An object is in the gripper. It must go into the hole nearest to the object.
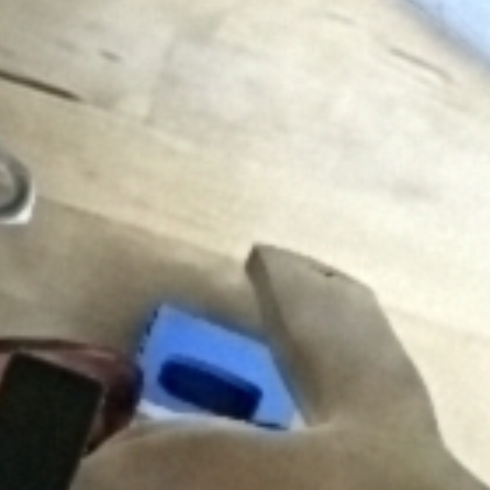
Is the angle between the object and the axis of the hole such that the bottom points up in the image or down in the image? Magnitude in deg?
Up, 14.0 deg
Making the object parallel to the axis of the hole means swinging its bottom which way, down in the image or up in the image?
Down
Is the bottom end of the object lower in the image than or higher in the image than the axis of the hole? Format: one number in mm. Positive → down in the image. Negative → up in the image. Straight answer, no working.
0
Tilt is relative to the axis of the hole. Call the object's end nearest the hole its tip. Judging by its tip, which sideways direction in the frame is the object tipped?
Right
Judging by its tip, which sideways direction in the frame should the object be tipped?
Left
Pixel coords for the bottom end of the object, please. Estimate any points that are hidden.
(308, 277)
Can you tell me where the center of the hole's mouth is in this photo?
(209, 387)
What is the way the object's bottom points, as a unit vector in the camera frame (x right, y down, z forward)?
[-0.05, -0.11, 0.99]
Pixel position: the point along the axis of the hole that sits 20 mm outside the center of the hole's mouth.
(216, 381)
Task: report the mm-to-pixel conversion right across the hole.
3.3
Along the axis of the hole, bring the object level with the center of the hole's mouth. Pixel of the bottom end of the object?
(208, 386)
